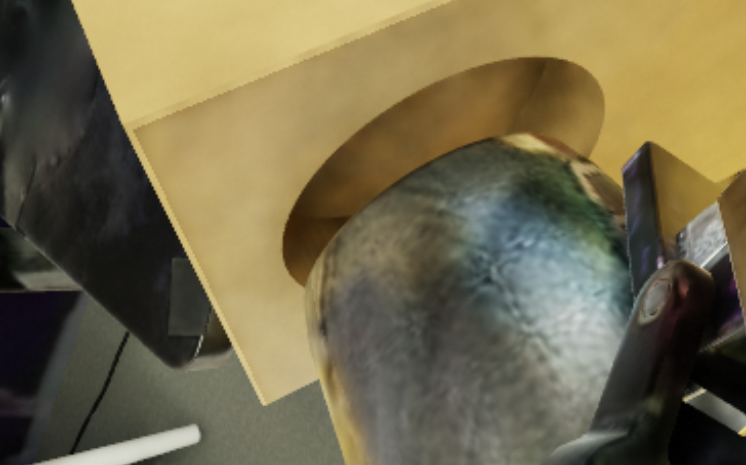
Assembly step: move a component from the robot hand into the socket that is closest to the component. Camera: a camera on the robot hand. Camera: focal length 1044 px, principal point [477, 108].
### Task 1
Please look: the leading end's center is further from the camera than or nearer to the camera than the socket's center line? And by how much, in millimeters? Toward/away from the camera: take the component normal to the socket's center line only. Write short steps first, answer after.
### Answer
Leading end at [439, 231], socket at [451, 187]
Gap along the axis ≈ 5.8 mm
Pushed straight in, it lands at [425, 207]
Its miss has a component of 3.7 px further from the camera
Scale that way ≈ 2.51 px/mm
Offset = 3.7 / 2.51 = 1.5 mm
Final answer: 1.5 mm further

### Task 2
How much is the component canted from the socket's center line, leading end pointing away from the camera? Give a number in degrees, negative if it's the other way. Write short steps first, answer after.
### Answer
Leading end at [439, 231]
30 mm back along its center line: [524, 364]
If it were straight, that would be at [517, 365]
The difference has a component of 2.8 px further from the camera
At about 1.88 px/mm, that's 2.8 / 1.88 = 1.5 mm
Its tail end leans asin(1.5 / 30) = 3° that way, so its leading end points nearer to the camera
Final answer: -3

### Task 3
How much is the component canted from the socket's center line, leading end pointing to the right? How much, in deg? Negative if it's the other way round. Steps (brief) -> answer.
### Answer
Leading end at [439, 231]
30 mm back along its center line: [524, 364]
If it were straight, that would be at [517, 365]
The difference has a component of 6.4 px to the right
At about 5.8 px/mm, that's 6.4 / 5.8 = 1.1 mm
Its tail end leans asin(1.1 / 30) = 2° that way, so its leading end points to the left
Final answer: -2

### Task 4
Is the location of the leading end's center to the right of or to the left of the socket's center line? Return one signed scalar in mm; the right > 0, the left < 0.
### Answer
-6.3
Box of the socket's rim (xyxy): [283, 56, 604, 298]
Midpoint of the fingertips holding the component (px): [538, 303]
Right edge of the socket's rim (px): [604, 95]
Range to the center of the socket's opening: 19.9 cm
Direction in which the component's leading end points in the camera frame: [-0.51, -0.72, 0.48]
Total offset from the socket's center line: 6.4 mm
